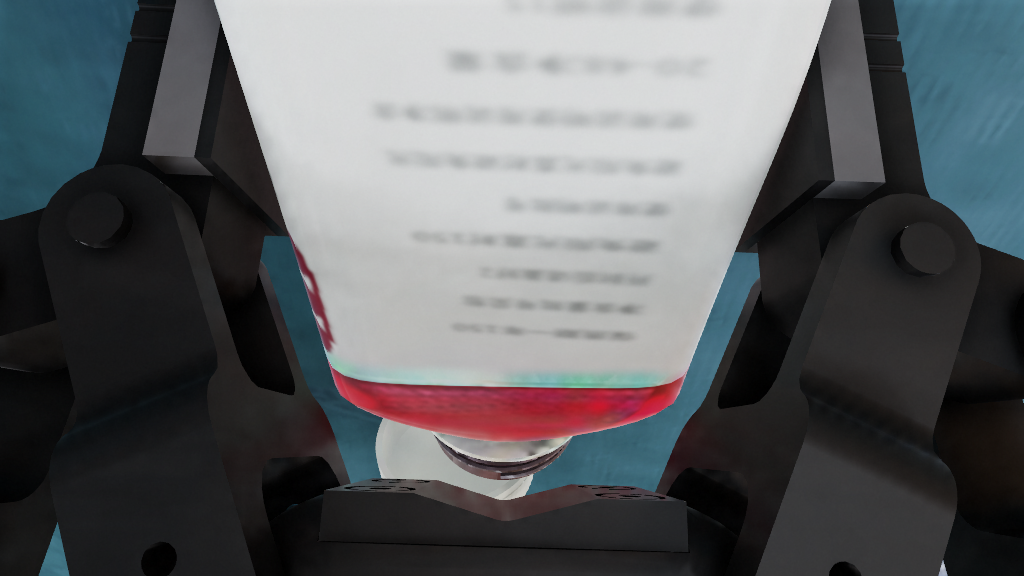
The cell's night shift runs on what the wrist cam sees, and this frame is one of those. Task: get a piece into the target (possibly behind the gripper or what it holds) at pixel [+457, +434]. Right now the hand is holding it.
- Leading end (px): (502,415)
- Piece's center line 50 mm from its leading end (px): (507,268)
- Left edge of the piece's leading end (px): (432,416)
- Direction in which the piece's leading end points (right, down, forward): [-0.03, 0.71, 0.70]
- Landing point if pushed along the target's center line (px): (501,438)
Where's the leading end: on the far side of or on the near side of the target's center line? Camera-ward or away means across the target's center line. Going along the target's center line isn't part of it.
Near side
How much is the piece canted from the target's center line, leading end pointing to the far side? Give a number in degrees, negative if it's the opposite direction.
+5.1
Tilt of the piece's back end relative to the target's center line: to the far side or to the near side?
Near side
